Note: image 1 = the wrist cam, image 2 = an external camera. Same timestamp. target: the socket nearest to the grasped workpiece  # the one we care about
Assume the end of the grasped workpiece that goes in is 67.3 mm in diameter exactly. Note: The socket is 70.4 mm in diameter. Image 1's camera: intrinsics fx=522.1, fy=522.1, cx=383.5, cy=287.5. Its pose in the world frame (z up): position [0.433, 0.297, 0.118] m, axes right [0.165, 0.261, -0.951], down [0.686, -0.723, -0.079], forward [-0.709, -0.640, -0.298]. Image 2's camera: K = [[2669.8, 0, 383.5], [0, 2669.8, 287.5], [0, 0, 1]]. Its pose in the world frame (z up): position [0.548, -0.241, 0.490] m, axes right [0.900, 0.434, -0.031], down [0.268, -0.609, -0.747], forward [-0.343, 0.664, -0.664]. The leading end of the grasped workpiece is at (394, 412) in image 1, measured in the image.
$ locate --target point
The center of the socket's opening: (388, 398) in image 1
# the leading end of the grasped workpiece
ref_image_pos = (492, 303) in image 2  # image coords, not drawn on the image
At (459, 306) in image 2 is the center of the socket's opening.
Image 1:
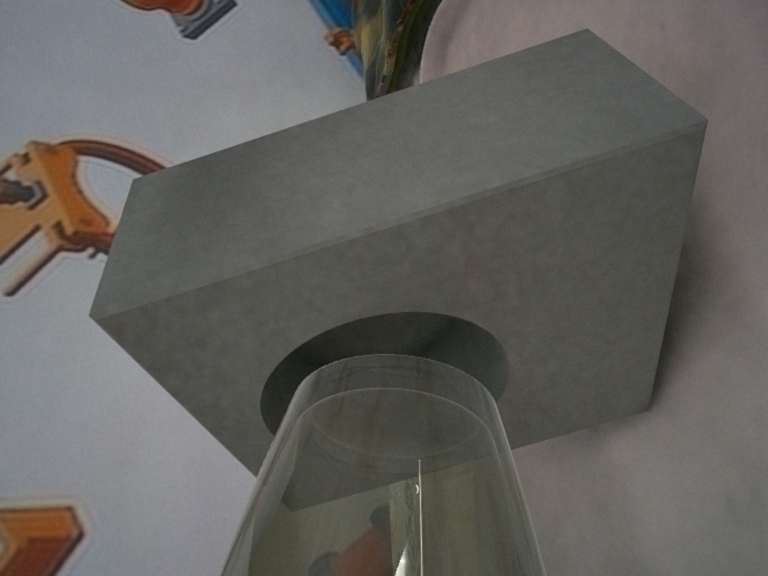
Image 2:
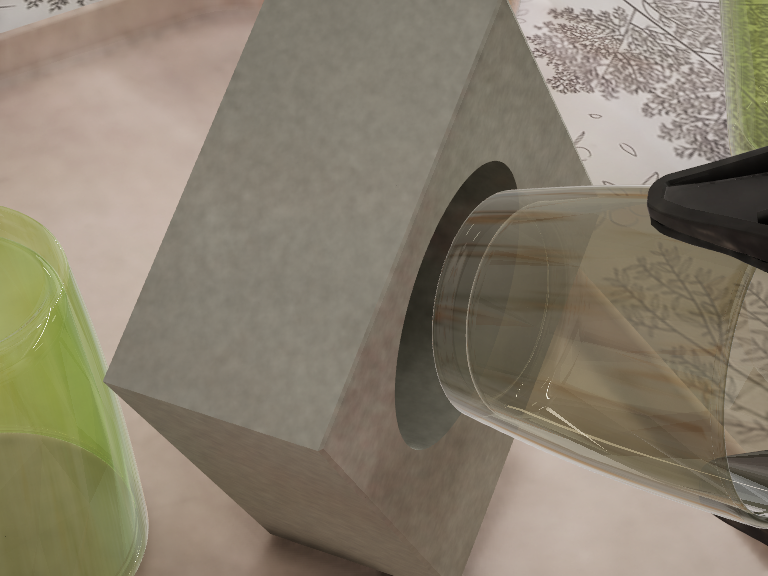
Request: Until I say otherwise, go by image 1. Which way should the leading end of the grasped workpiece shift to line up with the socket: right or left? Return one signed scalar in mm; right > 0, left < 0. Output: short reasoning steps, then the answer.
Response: Leading end at (394, 412), socket at (388, 398)
Gap along the axis ≈ 7.0 mm
Pushed straight in, it lands at (390, 391)
Its miss has a component of 3.5 px right
Scale that way ≈ 3.57 px/mm
Offset = 3.5 / 3.57 = 1.0 mm
Answer: -1.0
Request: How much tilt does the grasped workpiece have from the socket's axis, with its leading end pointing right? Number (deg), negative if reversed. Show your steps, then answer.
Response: Leading end at (394, 412)
30 mm back along its center line: (387, 528)
If it were straight, that would be at (418, 525)
The difference has a component of 31.1 px left
At about 4.38 px/mm, that's 31.1 / 4.38 = 7.1 mm
Its tail end leans asin(7.1 / 30) = 14° that way, so its leading end points right
Answer: +14
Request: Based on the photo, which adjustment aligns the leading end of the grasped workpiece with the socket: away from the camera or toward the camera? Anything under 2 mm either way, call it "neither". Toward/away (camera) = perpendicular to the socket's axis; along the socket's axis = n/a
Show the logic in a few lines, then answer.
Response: Image 1: leading end at (394, 412), socket at (388, 398)
Image 2: leading end at (492, 303), socket at (459, 306)
Let g be the gap along the axis, d the offset away from image 1's camera, and s the offset to the right in image 1
s ≈ 1.0 mm
In image 1 it looks 4.0 mm out along the axis: 0.84 g + 0.55 d = 4.0
In image 2 it looks -2.7 mm across the axis (down is positive): 0.92 d + 0.39 s = -2.7
Solving: g = 7.0 mm, d = -3.4 mm
Answer: Away
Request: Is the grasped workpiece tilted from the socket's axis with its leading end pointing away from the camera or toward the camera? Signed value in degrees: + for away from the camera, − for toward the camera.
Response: 0
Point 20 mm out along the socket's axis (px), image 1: (401, 463)
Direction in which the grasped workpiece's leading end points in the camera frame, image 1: [0.07, -0.72, 0.69]
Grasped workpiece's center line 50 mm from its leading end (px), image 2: (682, 338)
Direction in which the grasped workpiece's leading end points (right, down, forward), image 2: [-0.83, -0.15, 0.54]
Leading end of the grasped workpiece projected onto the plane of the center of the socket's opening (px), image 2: (465, 295)
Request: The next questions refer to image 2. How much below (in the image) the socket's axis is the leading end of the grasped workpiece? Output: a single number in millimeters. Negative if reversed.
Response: -2.7
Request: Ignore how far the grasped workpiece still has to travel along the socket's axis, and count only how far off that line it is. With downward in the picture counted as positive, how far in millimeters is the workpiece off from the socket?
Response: -2.7 mm
